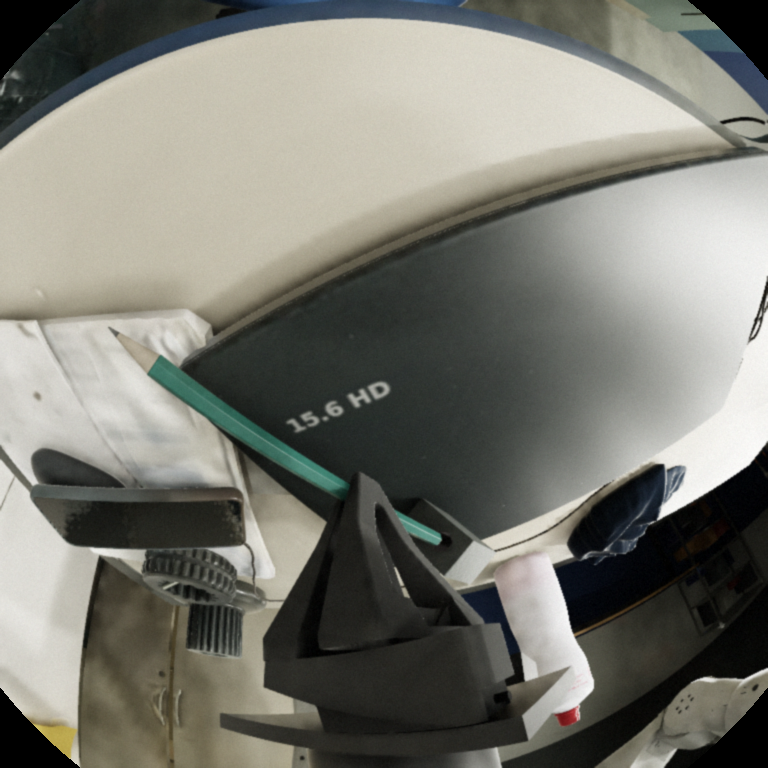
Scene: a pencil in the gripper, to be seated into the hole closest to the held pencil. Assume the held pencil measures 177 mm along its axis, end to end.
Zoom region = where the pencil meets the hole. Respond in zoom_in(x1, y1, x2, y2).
zoom_in(380, 500, 480, 600)
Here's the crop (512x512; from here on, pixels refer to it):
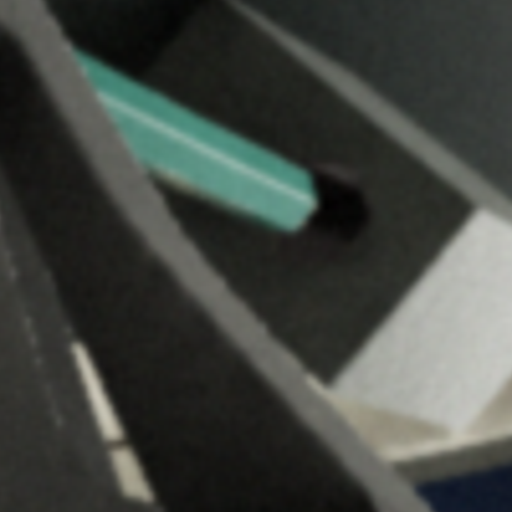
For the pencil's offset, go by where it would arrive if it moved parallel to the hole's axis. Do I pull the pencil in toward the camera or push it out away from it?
Push it out away from the camera, 1.9 mm.
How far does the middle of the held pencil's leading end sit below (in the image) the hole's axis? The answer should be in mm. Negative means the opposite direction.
0.3
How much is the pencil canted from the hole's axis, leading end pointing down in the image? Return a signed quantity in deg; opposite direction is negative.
0
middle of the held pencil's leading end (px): [290, 202]
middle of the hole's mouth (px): [318, 212]
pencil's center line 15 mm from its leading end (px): [217, 167]
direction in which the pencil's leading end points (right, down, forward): [0.60, 0.57, 0.56]
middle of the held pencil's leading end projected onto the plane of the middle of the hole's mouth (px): [329, 220]
